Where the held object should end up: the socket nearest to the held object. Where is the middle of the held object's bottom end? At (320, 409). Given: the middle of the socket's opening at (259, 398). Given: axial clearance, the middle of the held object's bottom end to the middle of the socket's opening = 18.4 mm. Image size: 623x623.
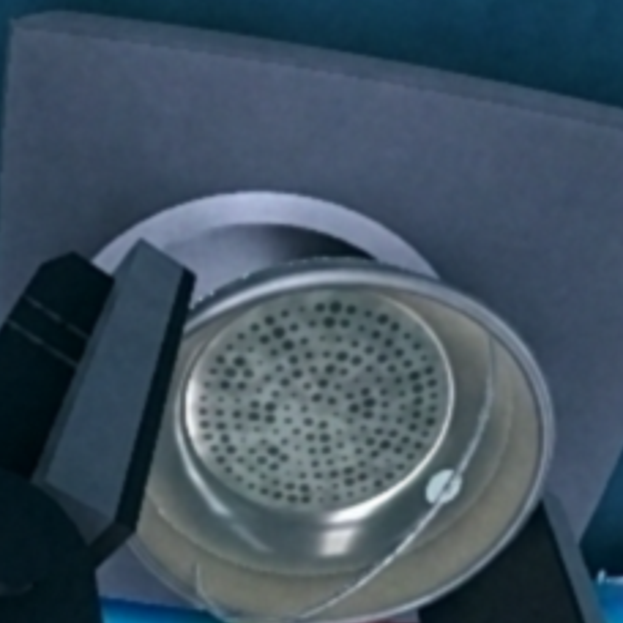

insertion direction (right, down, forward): [-0.05, -0.30, 0.95]
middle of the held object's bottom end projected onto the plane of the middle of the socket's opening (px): (310, 341)
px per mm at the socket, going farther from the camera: 5.4
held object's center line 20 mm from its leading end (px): (339, 513)
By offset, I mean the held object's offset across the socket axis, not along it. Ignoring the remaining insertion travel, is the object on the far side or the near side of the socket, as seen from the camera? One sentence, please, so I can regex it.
It is on the near side.
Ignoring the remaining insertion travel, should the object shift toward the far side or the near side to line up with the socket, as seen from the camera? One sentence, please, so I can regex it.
It should shift toward the far side.
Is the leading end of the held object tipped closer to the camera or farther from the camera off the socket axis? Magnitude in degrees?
0.1 deg closer
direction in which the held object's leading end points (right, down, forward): [-0.07, -0.30, 0.95]
